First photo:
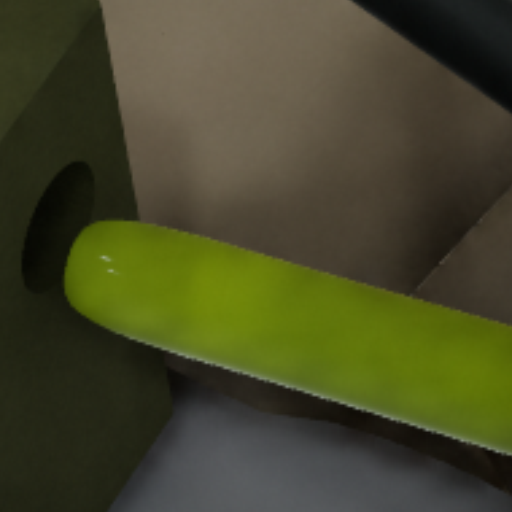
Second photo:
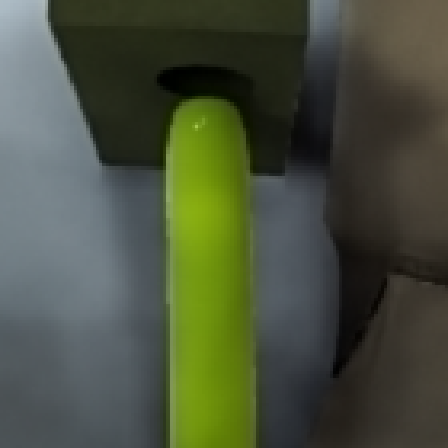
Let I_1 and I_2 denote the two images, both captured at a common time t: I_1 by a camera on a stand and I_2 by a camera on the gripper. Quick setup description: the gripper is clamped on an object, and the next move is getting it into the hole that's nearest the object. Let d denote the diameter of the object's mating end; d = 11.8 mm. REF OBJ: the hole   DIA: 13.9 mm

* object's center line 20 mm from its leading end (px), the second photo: [210, 237]
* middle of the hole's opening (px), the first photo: [58, 227]
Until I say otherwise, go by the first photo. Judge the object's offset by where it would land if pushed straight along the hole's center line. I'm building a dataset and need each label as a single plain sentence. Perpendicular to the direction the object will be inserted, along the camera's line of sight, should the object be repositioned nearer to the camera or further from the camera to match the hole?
It should be repositioned nearer to the camera.
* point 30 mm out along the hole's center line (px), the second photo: [193, 289]
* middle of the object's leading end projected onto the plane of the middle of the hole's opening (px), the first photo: [64, 256]
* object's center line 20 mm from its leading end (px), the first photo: [262, 316]
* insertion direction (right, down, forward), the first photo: [-0.84, -0.32, 0.43]
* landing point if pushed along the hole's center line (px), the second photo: [206, 94]
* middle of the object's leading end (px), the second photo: [206, 104]
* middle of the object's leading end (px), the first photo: [78, 262]
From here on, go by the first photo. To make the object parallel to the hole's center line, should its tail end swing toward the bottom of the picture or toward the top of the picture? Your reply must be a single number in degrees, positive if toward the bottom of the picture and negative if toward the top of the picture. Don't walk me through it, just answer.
5
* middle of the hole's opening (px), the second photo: [205, 82]
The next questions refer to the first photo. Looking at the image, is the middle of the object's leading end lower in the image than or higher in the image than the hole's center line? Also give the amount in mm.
2.5 mm lower
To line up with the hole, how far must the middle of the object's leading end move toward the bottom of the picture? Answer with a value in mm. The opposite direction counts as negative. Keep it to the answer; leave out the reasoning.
-2.5
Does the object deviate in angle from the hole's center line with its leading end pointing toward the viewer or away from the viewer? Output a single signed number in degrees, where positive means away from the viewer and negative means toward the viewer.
-2
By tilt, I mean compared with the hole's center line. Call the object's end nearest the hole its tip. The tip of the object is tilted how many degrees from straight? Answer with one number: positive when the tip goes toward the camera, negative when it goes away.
+2°
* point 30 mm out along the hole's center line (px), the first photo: [325, 330]
